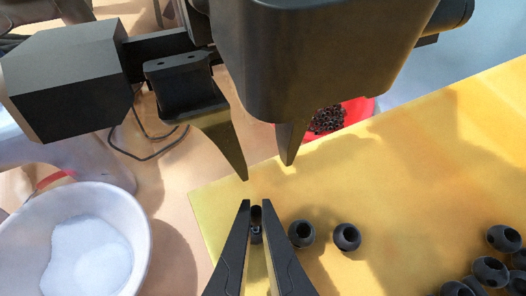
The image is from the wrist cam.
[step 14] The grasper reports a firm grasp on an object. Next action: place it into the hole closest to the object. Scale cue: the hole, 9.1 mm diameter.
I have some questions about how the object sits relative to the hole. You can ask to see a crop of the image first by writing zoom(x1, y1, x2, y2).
zoom(190, 180, 290, 280)
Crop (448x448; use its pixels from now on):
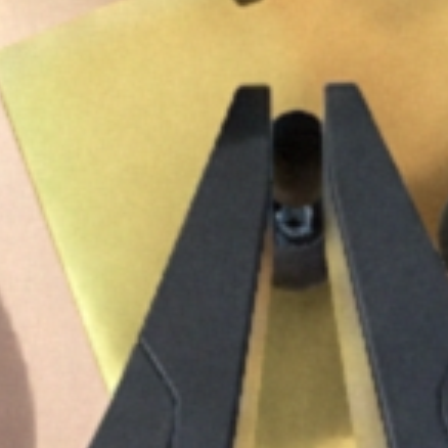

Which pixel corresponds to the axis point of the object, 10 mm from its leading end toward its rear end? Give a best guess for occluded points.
(297, 145)

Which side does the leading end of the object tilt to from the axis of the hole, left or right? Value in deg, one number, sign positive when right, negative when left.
0.9

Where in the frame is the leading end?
(296, 183)

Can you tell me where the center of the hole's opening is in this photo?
(295, 212)

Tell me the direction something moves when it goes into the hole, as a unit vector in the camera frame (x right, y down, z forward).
[-0.04, 0.51, 0.86]

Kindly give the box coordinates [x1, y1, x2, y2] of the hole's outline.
[261, 178, 328, 246]

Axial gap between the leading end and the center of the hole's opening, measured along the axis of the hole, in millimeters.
Unclear from nearly end-on: probably 0 to 10 mm. A look from the side would help.

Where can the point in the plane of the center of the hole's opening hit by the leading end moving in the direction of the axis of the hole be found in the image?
(295, 198)

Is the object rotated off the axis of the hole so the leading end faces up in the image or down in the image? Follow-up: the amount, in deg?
Down, 11.9°

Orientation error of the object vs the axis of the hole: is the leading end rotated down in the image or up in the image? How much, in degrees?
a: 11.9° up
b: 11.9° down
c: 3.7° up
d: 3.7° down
b

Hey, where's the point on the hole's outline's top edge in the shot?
(295, 178)

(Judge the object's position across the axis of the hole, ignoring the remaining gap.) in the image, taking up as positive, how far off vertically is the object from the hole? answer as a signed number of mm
+2 mm

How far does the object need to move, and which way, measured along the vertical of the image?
2 mm toward the bottom

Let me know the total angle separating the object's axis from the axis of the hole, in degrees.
12.0°
